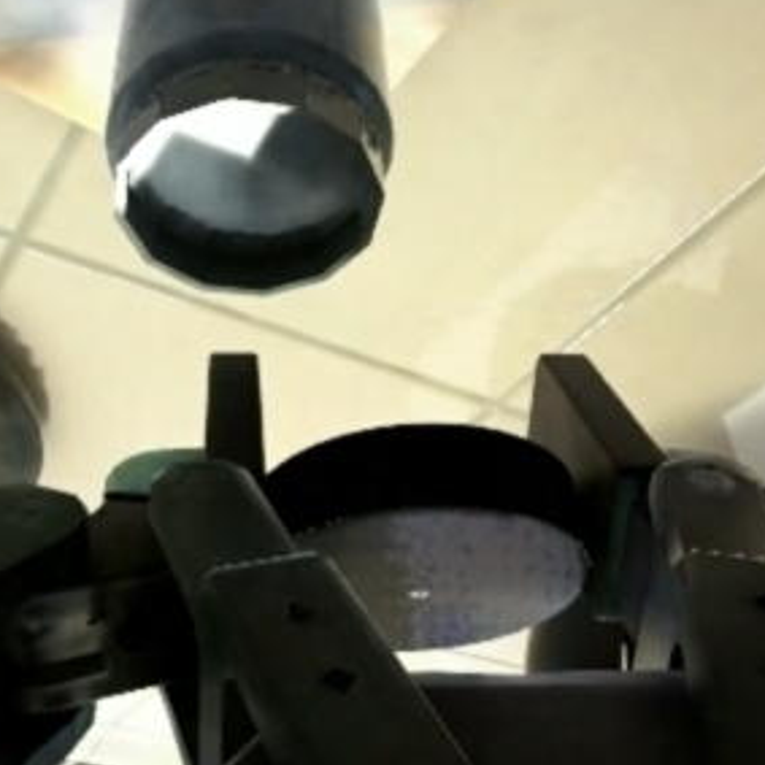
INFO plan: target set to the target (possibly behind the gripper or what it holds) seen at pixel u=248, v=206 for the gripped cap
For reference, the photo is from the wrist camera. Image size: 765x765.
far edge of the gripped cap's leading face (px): (404, 575)
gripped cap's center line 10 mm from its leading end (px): (416, 575)
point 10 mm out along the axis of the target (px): (247, 258)
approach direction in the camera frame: [0.01, -0.77, 0.64]
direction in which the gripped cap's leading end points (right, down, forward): [-0.01, -0.80, 0.60]
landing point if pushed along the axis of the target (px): (392, 313)
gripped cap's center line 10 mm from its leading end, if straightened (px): (415, 573)
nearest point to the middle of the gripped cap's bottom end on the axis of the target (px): (244, 408)
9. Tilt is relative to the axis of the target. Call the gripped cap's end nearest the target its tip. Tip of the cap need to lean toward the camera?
No
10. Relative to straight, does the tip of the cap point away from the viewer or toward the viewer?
toward
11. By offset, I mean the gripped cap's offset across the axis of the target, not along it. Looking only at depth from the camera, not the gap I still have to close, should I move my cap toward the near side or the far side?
Toward the near side.
